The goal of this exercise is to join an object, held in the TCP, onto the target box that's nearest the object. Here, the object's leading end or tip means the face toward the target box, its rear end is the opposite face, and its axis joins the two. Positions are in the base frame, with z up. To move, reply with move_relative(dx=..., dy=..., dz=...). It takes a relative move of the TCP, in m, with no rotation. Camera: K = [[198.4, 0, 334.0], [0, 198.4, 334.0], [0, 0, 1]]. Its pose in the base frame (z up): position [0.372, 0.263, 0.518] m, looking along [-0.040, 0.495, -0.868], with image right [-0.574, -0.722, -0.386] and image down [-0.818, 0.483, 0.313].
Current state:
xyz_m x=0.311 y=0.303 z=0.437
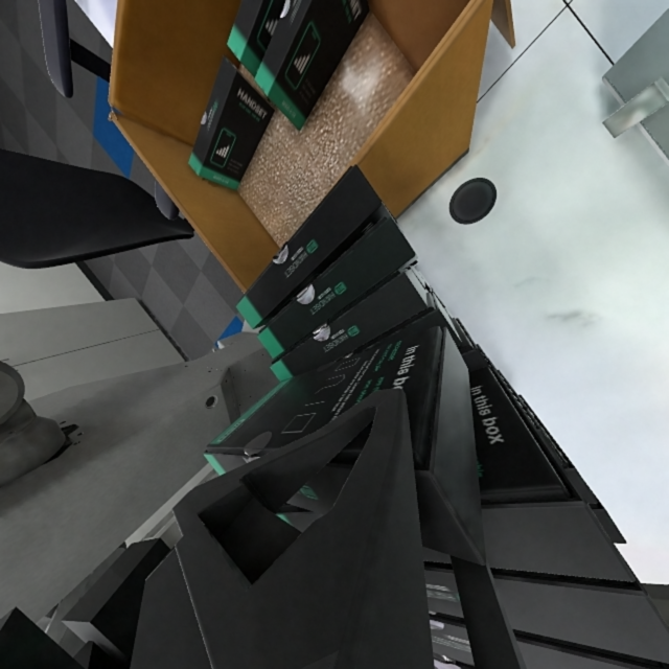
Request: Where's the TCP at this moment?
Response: x=0.311 y=0.303 z=0.437
